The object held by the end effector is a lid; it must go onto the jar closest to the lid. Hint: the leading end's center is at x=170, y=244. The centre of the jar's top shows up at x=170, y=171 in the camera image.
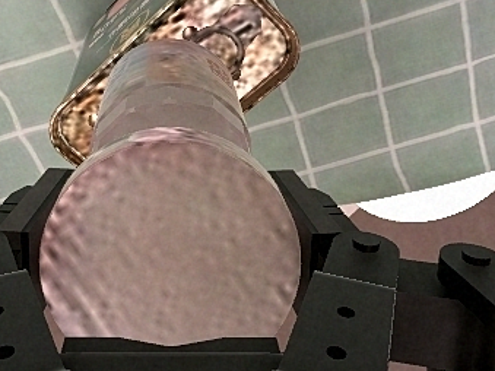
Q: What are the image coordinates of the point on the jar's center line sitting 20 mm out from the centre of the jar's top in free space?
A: x=171, y=216
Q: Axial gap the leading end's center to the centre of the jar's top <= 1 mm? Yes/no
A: No
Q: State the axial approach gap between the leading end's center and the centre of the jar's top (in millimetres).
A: 41 mm
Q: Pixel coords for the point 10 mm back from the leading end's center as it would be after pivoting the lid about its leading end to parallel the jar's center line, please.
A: x=170, y=277
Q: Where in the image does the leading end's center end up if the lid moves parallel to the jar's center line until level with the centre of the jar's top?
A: x=169, y=143
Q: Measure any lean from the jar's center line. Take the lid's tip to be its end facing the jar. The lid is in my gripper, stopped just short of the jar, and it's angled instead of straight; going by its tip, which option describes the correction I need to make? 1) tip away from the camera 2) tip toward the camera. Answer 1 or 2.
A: 2
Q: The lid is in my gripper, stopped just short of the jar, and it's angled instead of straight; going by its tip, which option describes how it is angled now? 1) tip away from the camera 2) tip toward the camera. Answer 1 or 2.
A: 1
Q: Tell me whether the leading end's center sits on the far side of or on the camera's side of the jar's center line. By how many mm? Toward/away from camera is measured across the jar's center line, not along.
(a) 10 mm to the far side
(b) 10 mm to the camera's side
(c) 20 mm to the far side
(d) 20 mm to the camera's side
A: b
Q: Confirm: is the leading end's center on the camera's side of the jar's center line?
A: Yes
